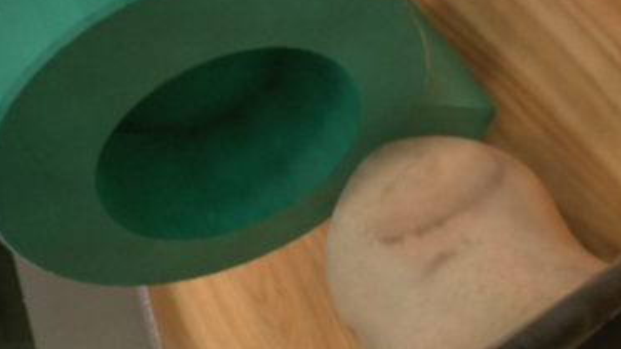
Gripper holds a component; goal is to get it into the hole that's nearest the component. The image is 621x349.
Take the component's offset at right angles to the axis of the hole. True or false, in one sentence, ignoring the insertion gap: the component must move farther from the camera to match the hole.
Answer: False, it must not move farther from the camera.

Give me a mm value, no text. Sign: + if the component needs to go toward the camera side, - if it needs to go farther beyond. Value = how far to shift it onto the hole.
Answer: 14.7

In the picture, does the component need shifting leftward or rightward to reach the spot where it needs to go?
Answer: It needs shifting leftward.

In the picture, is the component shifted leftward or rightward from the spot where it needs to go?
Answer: It's shifted rightward.

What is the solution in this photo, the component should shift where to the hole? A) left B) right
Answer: A
